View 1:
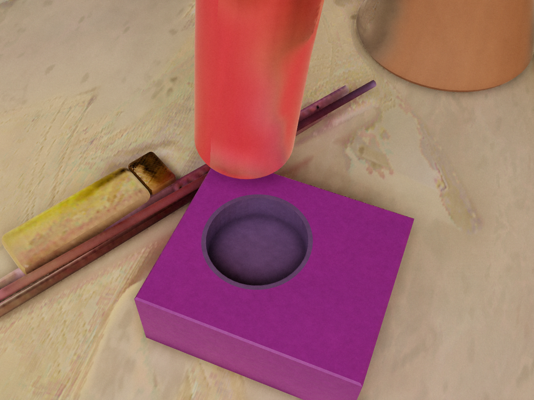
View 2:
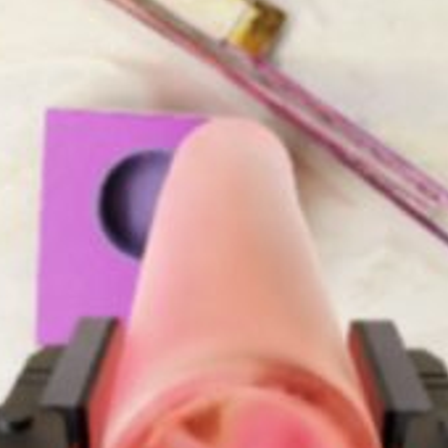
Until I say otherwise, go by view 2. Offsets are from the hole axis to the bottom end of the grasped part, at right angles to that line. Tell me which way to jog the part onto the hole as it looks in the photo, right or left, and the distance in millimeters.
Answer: Left, 25 millimeters

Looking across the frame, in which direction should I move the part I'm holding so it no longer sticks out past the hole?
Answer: To the left.

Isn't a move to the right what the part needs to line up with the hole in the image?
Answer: No

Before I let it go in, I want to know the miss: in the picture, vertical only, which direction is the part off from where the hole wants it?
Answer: Up

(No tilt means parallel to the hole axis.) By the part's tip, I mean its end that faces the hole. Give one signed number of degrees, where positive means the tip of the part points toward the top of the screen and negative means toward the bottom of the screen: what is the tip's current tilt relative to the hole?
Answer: 5

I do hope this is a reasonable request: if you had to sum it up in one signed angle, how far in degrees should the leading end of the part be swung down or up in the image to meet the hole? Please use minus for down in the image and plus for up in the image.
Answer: -5°
